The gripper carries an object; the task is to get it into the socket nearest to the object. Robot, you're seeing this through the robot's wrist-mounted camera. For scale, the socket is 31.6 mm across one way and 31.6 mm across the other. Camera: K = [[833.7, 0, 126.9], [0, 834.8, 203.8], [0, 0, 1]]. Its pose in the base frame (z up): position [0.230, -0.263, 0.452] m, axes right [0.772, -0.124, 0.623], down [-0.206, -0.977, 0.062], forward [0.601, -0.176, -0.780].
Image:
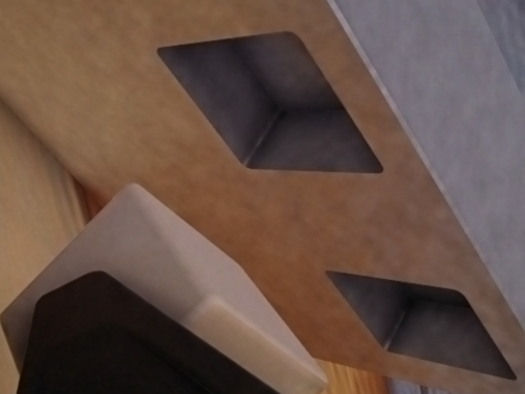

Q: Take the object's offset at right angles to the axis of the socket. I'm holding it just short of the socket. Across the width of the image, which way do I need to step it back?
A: To the left.
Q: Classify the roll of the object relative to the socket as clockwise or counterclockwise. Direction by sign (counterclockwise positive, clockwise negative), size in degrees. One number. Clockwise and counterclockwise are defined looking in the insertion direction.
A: -6.2
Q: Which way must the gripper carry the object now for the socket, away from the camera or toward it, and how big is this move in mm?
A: Away from the camera, 6.0 mm.
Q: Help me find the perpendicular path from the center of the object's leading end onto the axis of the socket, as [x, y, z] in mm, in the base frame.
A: [-1.9, 2.4, -10.5]
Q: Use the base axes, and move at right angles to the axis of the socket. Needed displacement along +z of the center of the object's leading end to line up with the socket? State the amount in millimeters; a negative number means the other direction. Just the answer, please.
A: -10.5
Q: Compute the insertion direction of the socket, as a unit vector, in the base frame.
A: [0.78, 0.62, 0.00]
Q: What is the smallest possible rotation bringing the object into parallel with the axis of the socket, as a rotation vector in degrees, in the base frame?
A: [-19, 24, -8]
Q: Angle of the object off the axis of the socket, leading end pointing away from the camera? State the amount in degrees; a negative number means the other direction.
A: -29.2
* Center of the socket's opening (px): (266, 109)
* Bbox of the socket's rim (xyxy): [152, 29, 387, 174]
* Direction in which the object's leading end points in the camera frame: [0.69, -0.70, -0.16]
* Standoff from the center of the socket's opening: 31.3 mm
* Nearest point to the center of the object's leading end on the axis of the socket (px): (171, 257)
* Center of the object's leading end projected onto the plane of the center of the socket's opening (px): (325, 121)
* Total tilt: 31.9 deg
